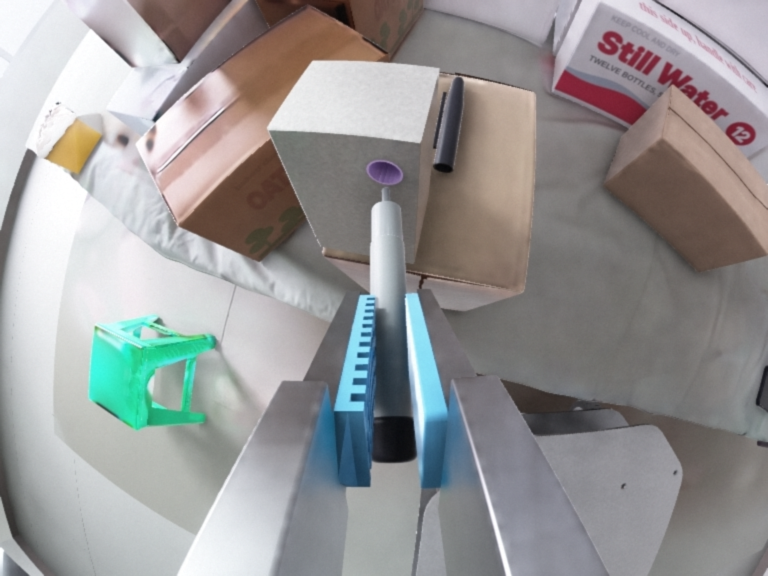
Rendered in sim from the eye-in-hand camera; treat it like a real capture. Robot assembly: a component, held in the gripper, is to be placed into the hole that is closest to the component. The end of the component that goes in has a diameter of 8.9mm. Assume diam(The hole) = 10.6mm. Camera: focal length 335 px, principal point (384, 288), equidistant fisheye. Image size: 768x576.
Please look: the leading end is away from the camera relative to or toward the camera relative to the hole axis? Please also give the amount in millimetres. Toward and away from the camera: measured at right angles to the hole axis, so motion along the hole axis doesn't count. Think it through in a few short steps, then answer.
Leading end at (385, 188), hole at (384, 172)
Gap along the axis ≈ 3.0 mm
Pushed straight in, it lands at (387, 181)
Its miss has a component of 6.9 px away from the camera
Scale that way ≈ 1.88 px/mm
Offset = 6.9 / 1.88 = 3.7 mm
So: away, 3.7 mm

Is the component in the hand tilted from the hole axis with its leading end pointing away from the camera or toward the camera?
away

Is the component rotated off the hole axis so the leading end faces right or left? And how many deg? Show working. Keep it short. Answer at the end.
Leading end at (385, 188)
50 mm back along its center line: (390, 338)
If it were straight, that would be at (342, 338)
The difference has a component of 43.7 px right
At about 3.87 px/mm, that's 43.7 / 3.87 = 11.3 mm
Its tail end leans asin(11.3 / 50) = 13° that way, so its leading end points left
So: left, 13°

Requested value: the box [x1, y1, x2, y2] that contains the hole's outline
[368, 161, 400, 183]

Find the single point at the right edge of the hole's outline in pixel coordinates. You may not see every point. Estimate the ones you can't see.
(400, 177)

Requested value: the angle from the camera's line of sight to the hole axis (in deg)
51°

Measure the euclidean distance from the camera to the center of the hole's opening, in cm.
10.9 cm

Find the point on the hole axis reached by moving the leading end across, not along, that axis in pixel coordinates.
(382, 179)
